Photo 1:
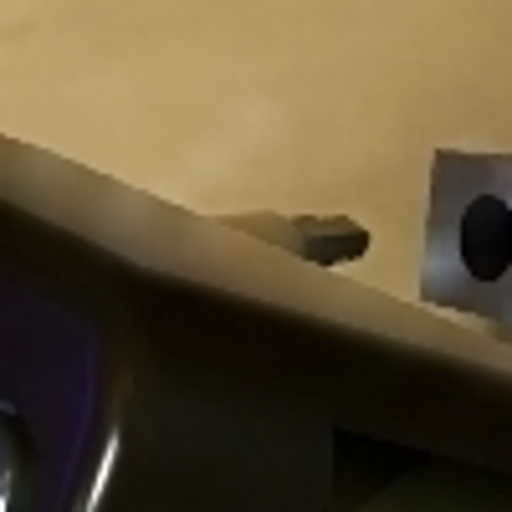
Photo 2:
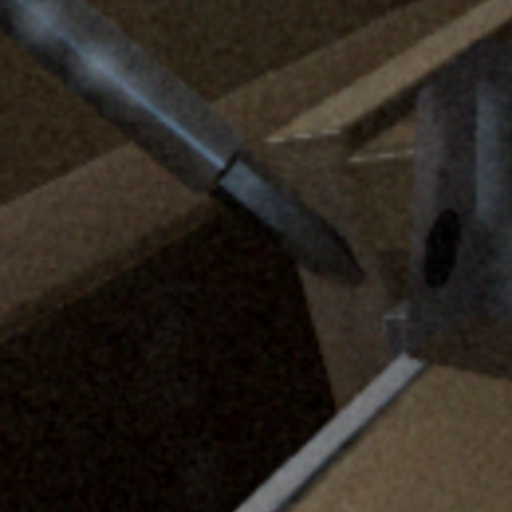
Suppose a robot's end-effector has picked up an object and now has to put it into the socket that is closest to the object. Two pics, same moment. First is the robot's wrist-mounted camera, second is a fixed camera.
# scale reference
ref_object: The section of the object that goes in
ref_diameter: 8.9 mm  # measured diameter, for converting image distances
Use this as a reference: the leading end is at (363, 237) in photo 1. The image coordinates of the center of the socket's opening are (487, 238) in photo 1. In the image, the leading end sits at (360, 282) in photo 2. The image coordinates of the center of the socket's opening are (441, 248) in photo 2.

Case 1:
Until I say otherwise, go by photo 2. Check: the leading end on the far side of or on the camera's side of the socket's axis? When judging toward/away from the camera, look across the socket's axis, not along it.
camera's side
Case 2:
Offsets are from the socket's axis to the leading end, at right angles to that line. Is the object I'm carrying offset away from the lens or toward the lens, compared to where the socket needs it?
It's offset toward the lens.
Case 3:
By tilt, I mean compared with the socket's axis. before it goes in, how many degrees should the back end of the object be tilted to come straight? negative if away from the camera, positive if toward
+8°
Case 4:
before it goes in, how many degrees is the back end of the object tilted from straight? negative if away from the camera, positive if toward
-8°
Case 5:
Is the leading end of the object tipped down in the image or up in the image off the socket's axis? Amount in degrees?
25° down
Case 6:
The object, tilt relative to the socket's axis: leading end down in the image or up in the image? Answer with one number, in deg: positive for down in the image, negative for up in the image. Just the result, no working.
25
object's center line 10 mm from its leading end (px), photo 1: (321, 243)
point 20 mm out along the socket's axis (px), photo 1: (342, 228)
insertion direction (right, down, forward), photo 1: [0.90, 0.11, 0.42]
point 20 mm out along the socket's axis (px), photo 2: (294, 212)
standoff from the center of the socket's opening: 11.4 mm
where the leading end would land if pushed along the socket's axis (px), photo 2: (445, 302)
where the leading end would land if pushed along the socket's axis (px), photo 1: (444, 242)
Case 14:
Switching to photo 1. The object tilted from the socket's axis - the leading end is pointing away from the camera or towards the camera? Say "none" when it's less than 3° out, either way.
away
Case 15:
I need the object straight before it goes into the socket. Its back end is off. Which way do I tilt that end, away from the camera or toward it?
Away from the camera.
